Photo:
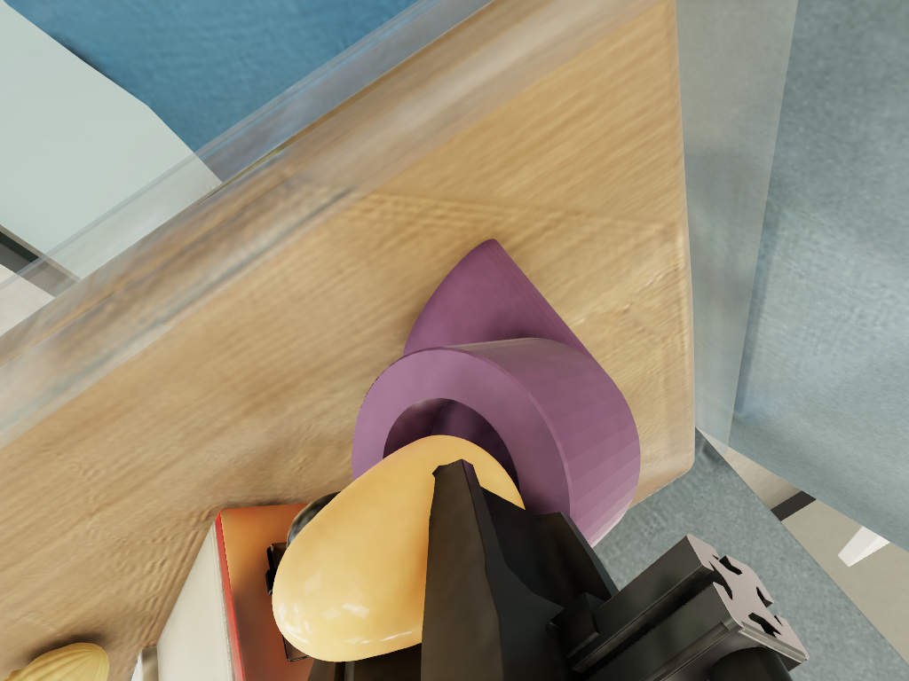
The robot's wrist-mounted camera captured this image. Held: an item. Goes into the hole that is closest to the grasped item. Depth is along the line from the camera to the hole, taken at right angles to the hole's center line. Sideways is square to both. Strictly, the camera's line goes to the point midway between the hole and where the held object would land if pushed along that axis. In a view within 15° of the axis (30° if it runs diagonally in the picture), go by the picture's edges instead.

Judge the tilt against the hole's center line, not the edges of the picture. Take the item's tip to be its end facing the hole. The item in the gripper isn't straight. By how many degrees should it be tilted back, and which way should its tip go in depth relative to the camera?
5°, tip toward the camera
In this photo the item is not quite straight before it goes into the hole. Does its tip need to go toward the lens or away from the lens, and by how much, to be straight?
Toward the lens, 5°
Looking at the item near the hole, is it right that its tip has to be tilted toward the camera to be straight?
Yes
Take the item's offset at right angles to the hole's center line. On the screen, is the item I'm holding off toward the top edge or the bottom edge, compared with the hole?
bottom
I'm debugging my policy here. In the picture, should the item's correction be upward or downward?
Upward
